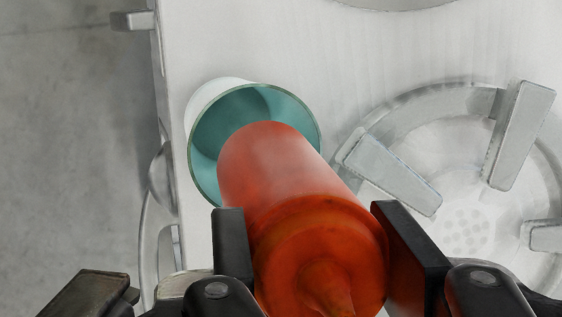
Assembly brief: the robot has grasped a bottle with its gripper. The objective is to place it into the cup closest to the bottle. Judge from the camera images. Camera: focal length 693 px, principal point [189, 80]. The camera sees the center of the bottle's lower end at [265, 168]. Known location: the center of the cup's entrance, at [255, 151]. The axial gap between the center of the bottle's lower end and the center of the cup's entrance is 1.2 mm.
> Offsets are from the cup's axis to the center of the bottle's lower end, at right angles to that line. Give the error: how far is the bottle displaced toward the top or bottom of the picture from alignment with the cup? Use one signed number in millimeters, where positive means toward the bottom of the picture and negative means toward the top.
+5.6 mm

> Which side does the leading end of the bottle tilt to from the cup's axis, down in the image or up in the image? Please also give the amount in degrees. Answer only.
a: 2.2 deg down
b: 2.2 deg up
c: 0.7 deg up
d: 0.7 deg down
b

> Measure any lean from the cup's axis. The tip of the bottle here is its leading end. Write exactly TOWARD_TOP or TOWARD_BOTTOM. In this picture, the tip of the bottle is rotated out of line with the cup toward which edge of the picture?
TOWARD_TOP

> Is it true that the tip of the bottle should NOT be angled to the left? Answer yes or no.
no

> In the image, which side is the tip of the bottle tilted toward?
Right
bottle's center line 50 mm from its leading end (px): [290, 218]
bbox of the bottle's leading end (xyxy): [216, 119, 315, 216]
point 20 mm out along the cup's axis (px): [267, 165]
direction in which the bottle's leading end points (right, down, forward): [-0.03, -0.15, 0.99]
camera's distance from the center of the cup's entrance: 24.0 cm
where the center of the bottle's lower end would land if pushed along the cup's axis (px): [265, 167]
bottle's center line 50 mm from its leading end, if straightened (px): [301, 211]
